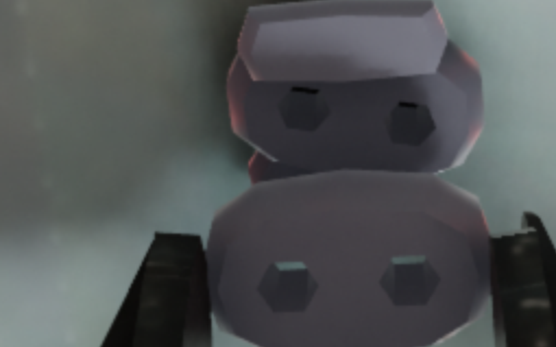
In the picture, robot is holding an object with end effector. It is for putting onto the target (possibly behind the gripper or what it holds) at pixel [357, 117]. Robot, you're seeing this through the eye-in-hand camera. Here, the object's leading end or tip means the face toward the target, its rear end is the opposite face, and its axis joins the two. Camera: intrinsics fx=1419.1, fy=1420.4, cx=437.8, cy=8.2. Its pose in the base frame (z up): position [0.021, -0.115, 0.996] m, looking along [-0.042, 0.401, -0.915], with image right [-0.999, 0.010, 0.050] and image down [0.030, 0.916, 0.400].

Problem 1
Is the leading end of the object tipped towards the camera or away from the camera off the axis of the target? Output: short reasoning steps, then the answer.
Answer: If it were straight, the object would be seen about 33° from end-on
It's seen about 25° from end-on
Its rear end leans 33 - 25 = 8° towards the camera, so its leading end points away from the camera
Final answer: Away
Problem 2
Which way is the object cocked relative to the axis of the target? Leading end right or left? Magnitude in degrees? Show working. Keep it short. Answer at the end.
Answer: Leading end at (350, 243)
10 mm back along its center line: (348, 301)
If it were straight, that would be at (349, 319)
The difference has a component of 1.3 px left
At about 13.92 px/mm, that's 1.3 / 13.92 = 0.1 mm
Its rear end leans asin(0.1 / 10) = 1° that way, so its leading end points right
Final answer: Right, 1 deg
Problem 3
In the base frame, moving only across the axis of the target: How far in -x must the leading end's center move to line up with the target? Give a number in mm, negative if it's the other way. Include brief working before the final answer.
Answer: Move right ≈ 0.5 mm, along [-1.00, 0.04, 0.00]
Move away from the camera ≈ -5.3 mm, along [0.04, 1.00, 0.00]
x: 0.5 × -1.0 + -5.3 × 0.04 = -0.7 mm
Final answer: 0.7
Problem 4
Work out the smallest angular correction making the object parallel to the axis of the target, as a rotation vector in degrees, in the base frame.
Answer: [-8, 0, 0]
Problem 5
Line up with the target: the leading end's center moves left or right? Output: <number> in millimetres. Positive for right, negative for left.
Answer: 0.5
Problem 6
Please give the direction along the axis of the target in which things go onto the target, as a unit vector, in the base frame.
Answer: [0.00, 0.00, -1.00]
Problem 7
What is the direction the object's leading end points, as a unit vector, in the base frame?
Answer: [0.00, 0.15, -0.99]
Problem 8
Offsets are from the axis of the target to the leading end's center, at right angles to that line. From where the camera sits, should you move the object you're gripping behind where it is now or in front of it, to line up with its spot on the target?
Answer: In front
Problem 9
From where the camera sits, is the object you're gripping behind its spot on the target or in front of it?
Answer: Behind
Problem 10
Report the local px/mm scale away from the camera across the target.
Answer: 10.5
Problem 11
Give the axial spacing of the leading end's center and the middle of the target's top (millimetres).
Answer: 10.9 mm
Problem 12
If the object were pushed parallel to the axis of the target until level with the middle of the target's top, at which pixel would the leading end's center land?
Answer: (351, 172)
